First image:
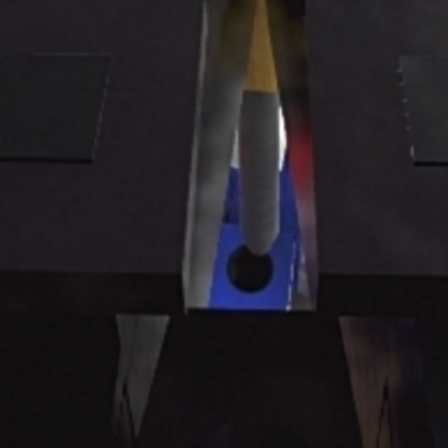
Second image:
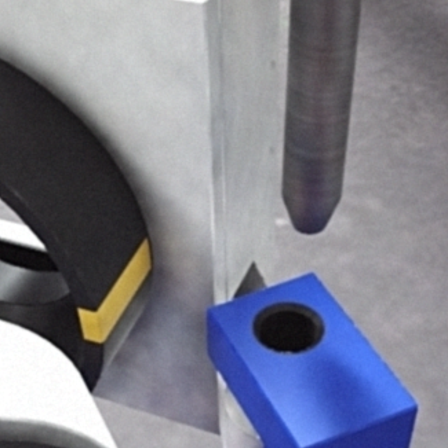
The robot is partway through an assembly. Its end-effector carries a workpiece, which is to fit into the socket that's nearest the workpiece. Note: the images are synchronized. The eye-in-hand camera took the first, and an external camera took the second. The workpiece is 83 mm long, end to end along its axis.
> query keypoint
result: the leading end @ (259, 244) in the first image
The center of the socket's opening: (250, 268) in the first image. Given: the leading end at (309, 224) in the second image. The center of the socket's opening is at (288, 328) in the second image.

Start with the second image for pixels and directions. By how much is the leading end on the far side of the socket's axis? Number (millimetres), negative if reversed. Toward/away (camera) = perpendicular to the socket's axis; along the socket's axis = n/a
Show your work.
The second image: leading end at (309, 224), socket at (288, 328)
The first image: leading end at (259, 244), socket at (250, 268)
Let g be the gap along the axis, d the offset away from the second image's camera, and s the offset to the right in the second image
s ≈ 1.6 mm
In the second image it looks 12.6 mm out along the axis: 0.67 g + 0.74 d - 0.01 s = 12.6
In the first image it looks 3.6 mm out along the axis: 0.47 g - 0.58 d - 0.66 s = 3.6
Solving: g = 14.6 mm, d = 3.8 mm
So: 3.8
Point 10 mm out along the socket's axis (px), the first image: (249, 238)
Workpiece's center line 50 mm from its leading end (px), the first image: (258, 57)
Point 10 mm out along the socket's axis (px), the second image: (292, 272)
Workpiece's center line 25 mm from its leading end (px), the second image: (322, 41)
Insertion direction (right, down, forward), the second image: [0.09, 0.66, 0.75]
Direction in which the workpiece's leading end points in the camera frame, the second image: [0.09, 0.66, 0.75]
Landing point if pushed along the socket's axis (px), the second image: (302, 307)
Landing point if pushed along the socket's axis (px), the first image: (259, 288)
